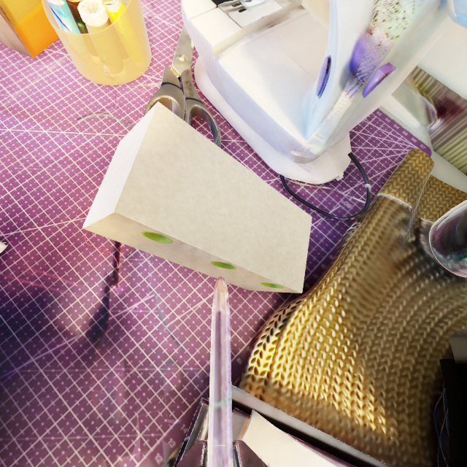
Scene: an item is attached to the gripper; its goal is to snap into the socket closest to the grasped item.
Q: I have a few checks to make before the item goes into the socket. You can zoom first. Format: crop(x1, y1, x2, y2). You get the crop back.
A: crop(170, 240, 270, 340)
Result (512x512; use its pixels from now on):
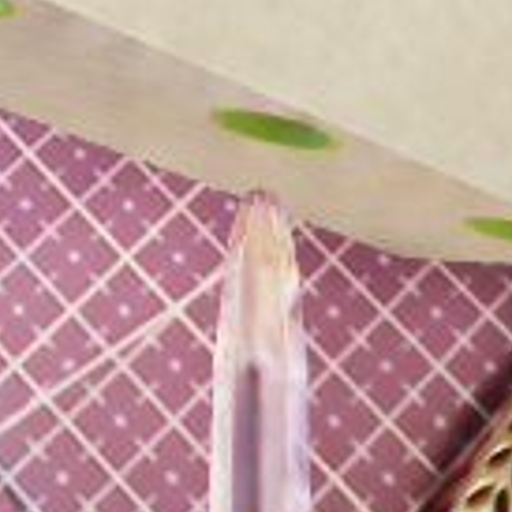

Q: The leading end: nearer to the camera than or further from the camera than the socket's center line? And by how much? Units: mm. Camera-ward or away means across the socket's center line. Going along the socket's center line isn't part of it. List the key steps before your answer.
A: Leading end at [261, 188], socket at [275, 130]
Gap along the axis ≈ 5.9 mm
Pushed straight in, it lands at [275, 130]
Its miss has a component of 0.1 px nearer to the camera
Scale that way ≈ 2.22 px/mm
Offset = 0.1 / 2.22 = 0.0 mm
Answer: 0.0 mm

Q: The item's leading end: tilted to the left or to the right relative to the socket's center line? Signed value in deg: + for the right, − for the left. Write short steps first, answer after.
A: Leading end at [261, 188]
20 mm back along its center line: [260, 387]
If it were straight, that would be at [211, 400]
The difference has a component of 43.5 px to the right
At about 11.18 px/mm, that's 43.5 / 11.18 = 3.9 mm
Its tail end leans asin(3.9 / 20) = 11° that way, so its leading end points to the left
Answer: -11

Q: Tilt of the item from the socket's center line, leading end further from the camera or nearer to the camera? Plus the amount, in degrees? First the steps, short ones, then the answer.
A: If it were straight, the item would be seen about 80° from end-on
It's seen about 59° from end-on
Its tail end leans 80 - 59 = 21° nearer to the camera, so its leading end points further from the camera
Answer: 21 deg further

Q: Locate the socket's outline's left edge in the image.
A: [218, 117]

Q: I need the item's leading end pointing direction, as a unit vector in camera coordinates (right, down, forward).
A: [-0.03, -0.76, 0.65]

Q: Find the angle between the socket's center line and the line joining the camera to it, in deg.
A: 78

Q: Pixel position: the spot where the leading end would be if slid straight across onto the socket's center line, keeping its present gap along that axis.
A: [261, 188]
